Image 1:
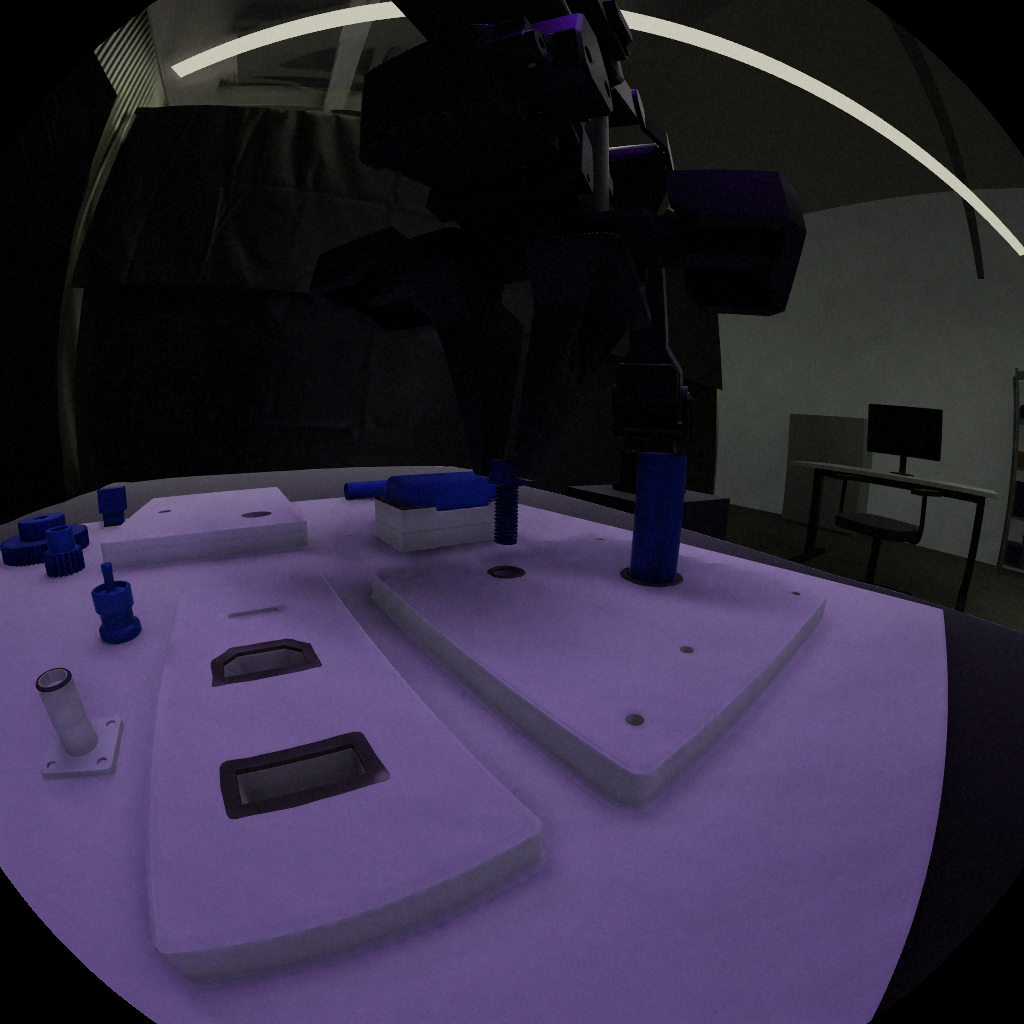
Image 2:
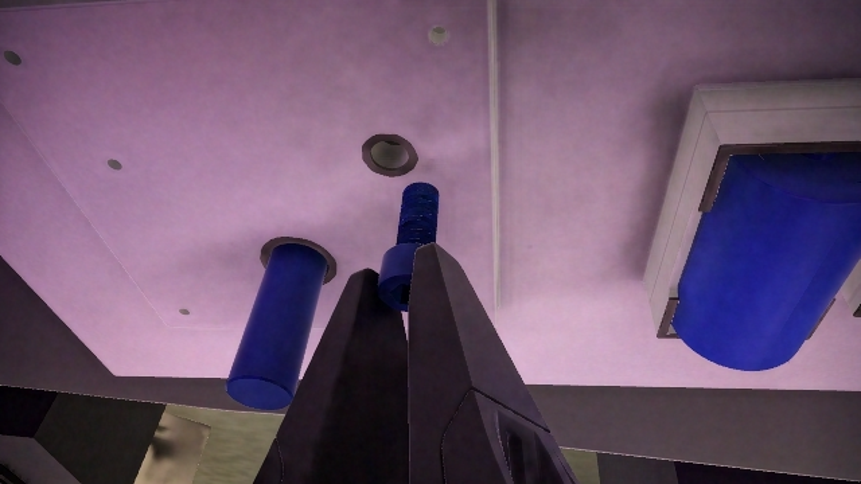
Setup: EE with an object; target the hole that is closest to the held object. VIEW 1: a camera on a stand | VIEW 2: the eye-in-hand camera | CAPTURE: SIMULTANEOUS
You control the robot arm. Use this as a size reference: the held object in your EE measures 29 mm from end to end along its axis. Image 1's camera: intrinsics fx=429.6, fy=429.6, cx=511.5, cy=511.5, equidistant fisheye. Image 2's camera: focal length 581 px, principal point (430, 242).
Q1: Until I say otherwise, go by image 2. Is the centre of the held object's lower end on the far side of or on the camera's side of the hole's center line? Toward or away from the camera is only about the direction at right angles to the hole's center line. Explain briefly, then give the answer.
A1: Image 2: leading end at (421, 193), hole at (389, 156)
Image 1: leading end at (505, 542), hole at (506, 571)
Let g be the gap along the axis, d the offset away from image 2's camera, and s the offset to the right in image 2
s ≈ 8.5 mm
In image 2 it looks 6.8 mm out along the axis: 0.64 g + 0.77 d - 0.04 s = 6.8
In image 1 it looks 10.2 mm out along the axis: 0.95 g + 0.12 d + 0.3 s = 10.2
Solving: g = 7.7 mm, d = 2.9 mm
=> Far side
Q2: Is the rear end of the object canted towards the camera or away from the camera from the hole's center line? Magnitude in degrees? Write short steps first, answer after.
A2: If it were straight, the object would be seen about 43° from end-on
It's seen about 44° from end-on
Its rear end leans 44 - 43 = 1° away from the camera, so its leading end points towards the camera
=> Away, 1°
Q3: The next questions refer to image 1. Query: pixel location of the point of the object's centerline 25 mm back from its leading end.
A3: (508, 470)
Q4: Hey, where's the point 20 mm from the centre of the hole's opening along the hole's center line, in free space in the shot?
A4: (507, 512)
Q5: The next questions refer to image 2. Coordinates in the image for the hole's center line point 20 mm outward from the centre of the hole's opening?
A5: (377, 216)
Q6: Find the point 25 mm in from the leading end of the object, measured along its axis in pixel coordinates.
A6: (410, 281)
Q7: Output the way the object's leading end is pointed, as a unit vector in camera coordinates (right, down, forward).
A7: [0.07, -0.75, 0.66]
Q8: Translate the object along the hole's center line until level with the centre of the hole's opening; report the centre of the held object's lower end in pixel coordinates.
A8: (424, 171)
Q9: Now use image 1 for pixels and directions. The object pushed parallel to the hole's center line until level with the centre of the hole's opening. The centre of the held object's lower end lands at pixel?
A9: (505, 563)
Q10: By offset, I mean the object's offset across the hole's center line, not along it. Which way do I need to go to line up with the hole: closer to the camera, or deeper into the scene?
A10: Closer to the camera.
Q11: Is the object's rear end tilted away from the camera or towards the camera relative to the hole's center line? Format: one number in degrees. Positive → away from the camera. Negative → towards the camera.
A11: 1
